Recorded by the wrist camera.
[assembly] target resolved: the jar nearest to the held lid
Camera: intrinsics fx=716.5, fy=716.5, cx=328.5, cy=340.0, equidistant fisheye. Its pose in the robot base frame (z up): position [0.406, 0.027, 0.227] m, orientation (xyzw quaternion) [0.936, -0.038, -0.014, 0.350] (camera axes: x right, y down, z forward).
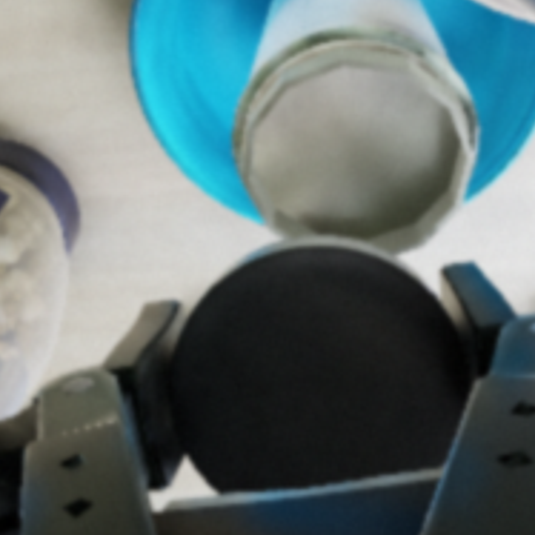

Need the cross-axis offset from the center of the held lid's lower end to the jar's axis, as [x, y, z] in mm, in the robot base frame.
[9.1, 25.3, 0.0]
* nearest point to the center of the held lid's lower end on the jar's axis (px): [364, 254]
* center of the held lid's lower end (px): [319, 375]
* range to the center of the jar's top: 13.6 cm
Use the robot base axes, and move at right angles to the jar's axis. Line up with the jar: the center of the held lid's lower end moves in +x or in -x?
+x
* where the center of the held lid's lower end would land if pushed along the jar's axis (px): [321, 280]
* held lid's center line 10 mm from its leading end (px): [319, 394]
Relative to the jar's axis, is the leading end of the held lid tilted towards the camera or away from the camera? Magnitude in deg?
26° away
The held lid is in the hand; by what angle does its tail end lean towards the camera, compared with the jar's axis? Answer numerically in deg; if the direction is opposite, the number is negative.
26
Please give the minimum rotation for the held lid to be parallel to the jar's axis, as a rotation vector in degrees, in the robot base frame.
[26, -2, 0]
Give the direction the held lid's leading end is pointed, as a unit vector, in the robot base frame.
[-0.04, -0.44, -0.90]
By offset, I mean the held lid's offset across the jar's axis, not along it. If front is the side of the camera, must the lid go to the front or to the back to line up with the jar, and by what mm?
To the front, 25.7 mm.
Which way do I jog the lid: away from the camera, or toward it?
toward
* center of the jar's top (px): [357, 168]
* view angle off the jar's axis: 27°
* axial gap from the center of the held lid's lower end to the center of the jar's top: 28.7 mm
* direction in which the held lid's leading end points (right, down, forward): [0.00, -0.26, 0.97]
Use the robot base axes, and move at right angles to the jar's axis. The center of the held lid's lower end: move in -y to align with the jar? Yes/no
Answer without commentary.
no
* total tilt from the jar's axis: 26°
